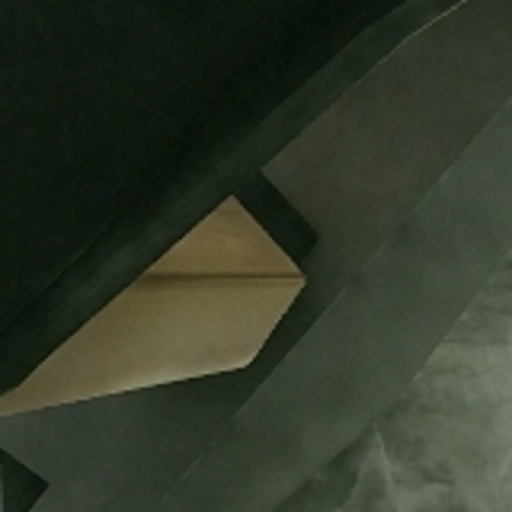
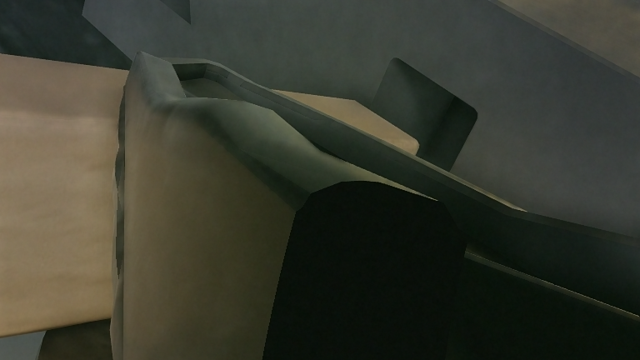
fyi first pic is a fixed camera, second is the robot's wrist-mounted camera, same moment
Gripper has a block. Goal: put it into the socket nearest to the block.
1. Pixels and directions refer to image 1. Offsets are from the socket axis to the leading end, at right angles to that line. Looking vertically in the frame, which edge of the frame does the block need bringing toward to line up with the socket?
The top edge
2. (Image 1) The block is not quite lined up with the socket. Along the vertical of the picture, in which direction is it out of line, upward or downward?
Downward
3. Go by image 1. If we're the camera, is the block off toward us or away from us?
toward us
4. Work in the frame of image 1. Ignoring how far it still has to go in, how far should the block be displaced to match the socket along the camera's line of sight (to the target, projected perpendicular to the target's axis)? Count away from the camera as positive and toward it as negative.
+3.8 mm
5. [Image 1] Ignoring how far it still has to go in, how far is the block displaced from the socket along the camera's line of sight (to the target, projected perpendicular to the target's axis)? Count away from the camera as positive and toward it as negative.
-3.8 mm
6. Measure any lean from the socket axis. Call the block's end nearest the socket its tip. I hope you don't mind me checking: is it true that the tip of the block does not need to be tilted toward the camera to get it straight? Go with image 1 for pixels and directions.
Yes
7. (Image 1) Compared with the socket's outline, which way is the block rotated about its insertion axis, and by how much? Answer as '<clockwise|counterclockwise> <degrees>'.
counterclockwise 4
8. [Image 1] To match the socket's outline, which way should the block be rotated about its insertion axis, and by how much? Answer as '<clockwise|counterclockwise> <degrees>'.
clockwise 4
